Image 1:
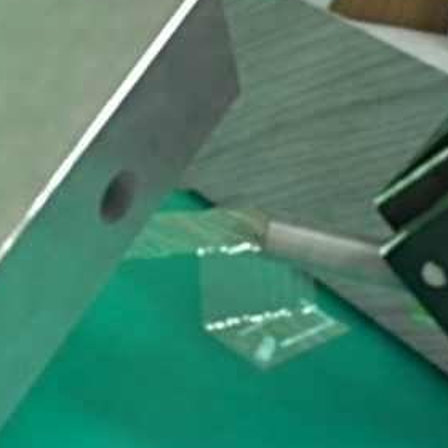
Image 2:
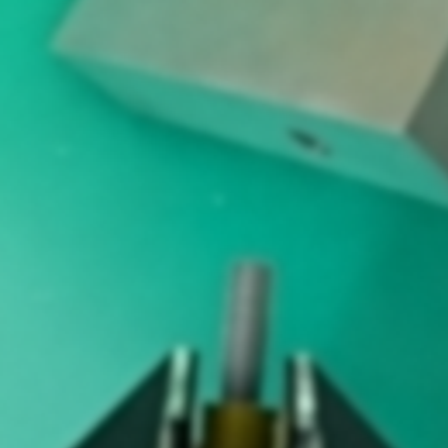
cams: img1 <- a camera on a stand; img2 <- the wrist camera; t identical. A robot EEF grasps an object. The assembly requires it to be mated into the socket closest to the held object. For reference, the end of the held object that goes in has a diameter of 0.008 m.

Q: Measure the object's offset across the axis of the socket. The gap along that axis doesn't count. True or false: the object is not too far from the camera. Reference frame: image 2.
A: True
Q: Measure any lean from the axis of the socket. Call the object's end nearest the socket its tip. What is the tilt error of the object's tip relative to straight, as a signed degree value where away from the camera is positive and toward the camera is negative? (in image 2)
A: +6°
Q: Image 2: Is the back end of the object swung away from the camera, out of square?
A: No
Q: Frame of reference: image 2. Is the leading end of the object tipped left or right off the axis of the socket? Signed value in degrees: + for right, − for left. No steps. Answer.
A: -23
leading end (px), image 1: [264, 234]
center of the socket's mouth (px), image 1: [119, 197]
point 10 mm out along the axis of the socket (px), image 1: [166, 221]
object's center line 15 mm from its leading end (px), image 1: [353, 256]
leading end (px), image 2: [253, 264]
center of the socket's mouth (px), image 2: [308, 142]
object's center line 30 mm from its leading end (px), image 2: [238, 423]
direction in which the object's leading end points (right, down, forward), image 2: [0.08, -0.98, 0.21]
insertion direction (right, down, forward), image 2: [0.47, -0.87, 0.14]
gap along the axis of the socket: 26.8 mm
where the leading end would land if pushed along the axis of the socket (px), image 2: [320, 141]
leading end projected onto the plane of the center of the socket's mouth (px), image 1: [132, 167]
